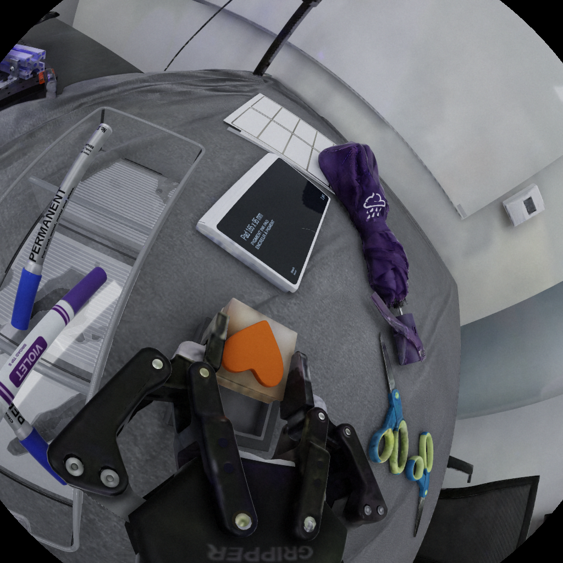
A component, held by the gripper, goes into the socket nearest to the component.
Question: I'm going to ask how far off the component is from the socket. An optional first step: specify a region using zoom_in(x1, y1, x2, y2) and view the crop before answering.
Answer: zoom_in(80, 240, 360, 520)
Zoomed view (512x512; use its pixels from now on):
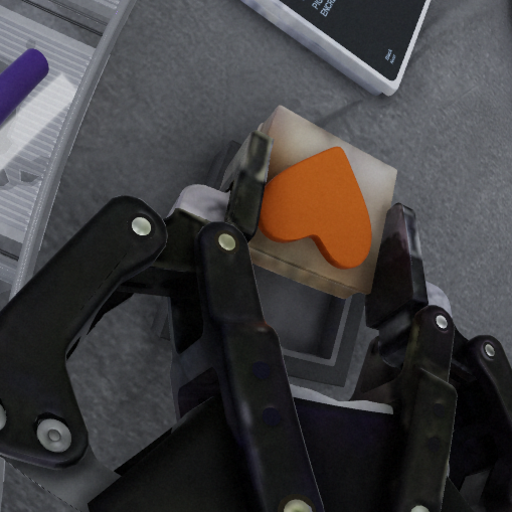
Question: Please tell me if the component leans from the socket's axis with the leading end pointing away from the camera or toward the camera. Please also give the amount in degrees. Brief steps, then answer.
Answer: Leading end at [299, 212]
20 mm back along its center line: [327, 197]
If it were straight, that would be at [325, 204]
The difference has a component of 3.2 px away from the camera
At about 2.82 px/mm, that's 3.2 / 2.82 = 1.1 mm
Its tail end leans asin(1.1 / 20) = 3° that way, so its leading end points toward the camera
So: Toward, 3°
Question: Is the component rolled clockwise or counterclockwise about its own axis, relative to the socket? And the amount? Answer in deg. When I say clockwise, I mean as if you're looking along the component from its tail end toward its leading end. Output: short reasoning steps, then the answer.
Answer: Across its leading end, its midline runs from [235, 181] to [357, 239]
Matched to the socket, that would run from [234, 183] to [358, 236]
So it's rolled about 3° clockwise
So: Clockwise, 3°
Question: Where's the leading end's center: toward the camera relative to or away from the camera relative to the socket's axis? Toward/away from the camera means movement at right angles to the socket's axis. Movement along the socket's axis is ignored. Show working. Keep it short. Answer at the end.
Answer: Leading end at [299, 212], socket at [289, 286]
Gap along the axis ≈ 26.1 mm
Pushed straight in, it lands at [272, 220]
Its miss has a component of 7.5 px toward the camera
Scale that way ≈ 2.32 px/mm
Offset = 7.5 / 2.32 = 3.2 mm
So: Toward
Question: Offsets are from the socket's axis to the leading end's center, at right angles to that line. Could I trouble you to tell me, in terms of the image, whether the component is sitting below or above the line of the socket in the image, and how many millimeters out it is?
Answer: Above, 27.4 mm
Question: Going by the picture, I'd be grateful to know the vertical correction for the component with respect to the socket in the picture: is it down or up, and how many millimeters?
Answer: Down, 27.4 mm
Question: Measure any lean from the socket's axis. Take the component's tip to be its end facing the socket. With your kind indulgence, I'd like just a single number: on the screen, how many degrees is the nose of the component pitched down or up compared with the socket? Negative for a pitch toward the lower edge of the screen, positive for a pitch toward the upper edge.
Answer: -6°
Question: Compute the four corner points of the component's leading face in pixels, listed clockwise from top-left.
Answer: [258, 124], [370, 184], [343, 299], [210, 245]
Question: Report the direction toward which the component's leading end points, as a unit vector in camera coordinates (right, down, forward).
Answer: [-0.56, 0.47, 0.68]
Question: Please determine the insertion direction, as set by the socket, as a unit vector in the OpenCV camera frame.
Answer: [-0.54, 0.38, 0.75]
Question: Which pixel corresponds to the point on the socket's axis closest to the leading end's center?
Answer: [318, 288]
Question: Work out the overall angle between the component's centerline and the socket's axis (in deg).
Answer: 7°
